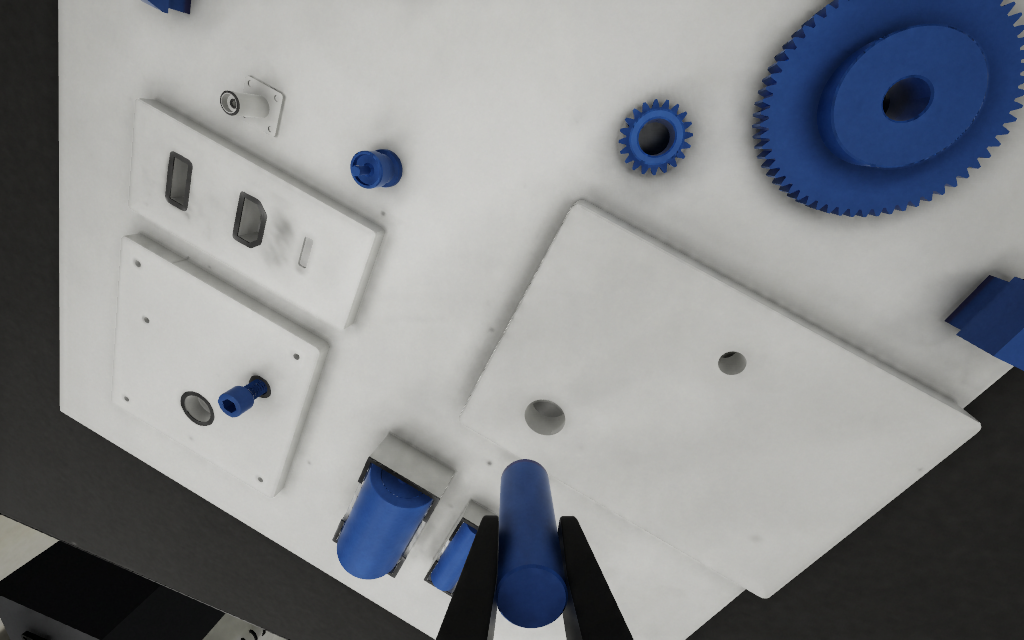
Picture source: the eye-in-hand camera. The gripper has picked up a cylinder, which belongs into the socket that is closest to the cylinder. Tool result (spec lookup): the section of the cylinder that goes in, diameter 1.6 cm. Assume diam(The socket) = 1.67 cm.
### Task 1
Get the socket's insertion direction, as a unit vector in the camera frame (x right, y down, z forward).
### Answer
[0.25, -0.35, 0.90]
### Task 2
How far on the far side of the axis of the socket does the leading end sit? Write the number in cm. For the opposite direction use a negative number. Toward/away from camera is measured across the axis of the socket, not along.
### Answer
0.0
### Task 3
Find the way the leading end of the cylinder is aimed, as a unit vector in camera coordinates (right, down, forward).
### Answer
[-0.01, -0.15, 0.99]
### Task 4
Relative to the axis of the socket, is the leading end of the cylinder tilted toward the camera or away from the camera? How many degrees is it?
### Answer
away, 16°
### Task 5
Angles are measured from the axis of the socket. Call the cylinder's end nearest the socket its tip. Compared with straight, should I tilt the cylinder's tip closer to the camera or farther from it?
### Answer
Closer to the camera.
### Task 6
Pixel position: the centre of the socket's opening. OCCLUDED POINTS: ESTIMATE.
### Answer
(544, 417)
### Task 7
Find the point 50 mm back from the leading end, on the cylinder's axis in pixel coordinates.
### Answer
(532, 596)
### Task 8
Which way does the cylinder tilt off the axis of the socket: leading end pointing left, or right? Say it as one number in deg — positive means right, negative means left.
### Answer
-11
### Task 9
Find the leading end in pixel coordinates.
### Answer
(524, 480)
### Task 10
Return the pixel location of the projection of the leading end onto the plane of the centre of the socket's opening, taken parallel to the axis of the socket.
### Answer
(545, 417)
